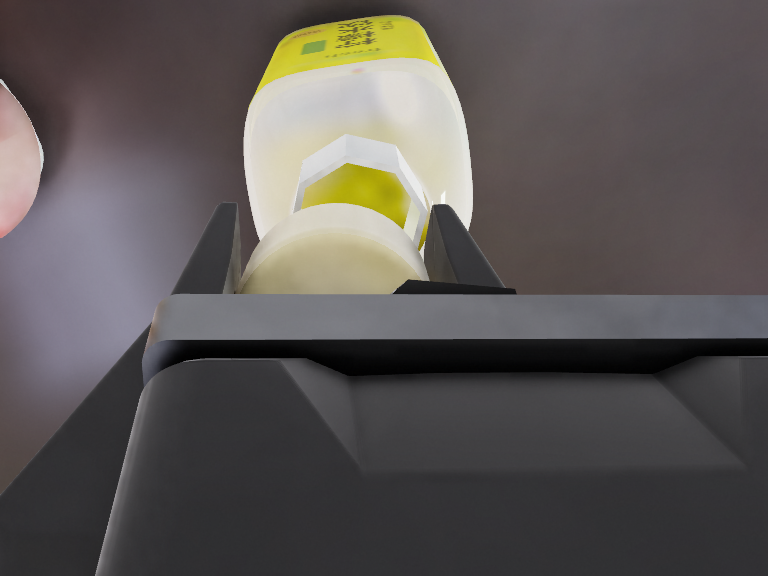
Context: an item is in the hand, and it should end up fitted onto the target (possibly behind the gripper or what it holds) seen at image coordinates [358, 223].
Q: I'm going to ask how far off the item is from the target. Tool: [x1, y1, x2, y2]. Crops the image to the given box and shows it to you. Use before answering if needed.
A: [120, 110, 510, 500]
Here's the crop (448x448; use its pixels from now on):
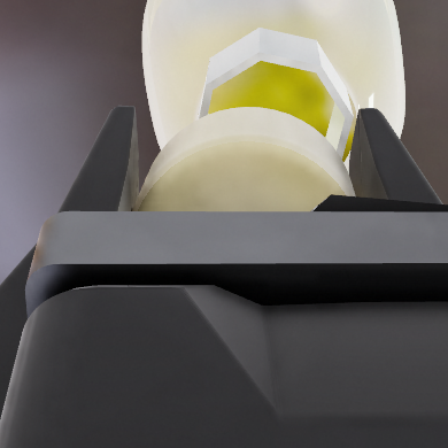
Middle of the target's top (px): (273, 130)
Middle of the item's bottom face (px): (248, 213)
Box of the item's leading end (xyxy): [140, 107, 354, 312]
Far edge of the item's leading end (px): (249, 313)
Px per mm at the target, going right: 5.7
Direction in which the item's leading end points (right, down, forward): [-0.04, -0.28, 0.96]
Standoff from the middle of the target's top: 24.4 mm
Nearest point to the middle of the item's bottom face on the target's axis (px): (276, 182)
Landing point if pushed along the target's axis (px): (249, 157)

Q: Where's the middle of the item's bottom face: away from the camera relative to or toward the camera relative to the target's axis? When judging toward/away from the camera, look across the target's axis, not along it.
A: Away

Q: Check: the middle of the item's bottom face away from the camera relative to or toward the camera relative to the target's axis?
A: Away

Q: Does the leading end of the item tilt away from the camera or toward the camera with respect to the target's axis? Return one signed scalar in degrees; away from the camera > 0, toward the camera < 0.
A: 7.2

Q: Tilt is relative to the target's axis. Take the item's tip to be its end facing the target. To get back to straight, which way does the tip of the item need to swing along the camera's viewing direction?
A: Toward the camera
